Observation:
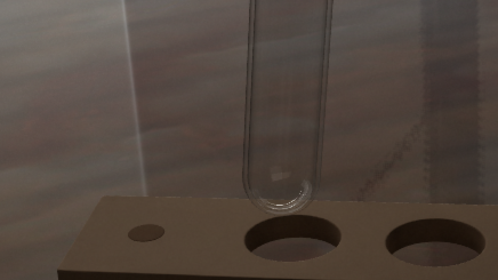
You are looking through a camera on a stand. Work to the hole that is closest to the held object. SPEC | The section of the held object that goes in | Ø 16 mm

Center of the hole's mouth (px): [292, 237]
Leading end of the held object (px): [279, 212]
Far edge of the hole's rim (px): [291, 215]
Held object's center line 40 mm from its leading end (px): [290, 27]
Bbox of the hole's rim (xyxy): [245, 215, 341, 261]
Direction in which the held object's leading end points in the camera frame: [-0.04, 0.90, 0.44]
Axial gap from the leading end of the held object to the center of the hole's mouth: 2.8 mm
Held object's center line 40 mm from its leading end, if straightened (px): [267, 28]
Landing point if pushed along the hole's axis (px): [280, 224]
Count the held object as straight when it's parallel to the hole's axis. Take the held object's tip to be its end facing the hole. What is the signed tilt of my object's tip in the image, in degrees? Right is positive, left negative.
-6.2°
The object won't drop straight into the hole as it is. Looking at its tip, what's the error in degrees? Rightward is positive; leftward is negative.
-6.2°
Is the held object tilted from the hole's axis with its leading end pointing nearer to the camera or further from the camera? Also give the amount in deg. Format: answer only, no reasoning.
Nearer, 1.1 deg
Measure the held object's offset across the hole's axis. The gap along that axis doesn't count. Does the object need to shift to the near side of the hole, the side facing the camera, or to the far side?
near
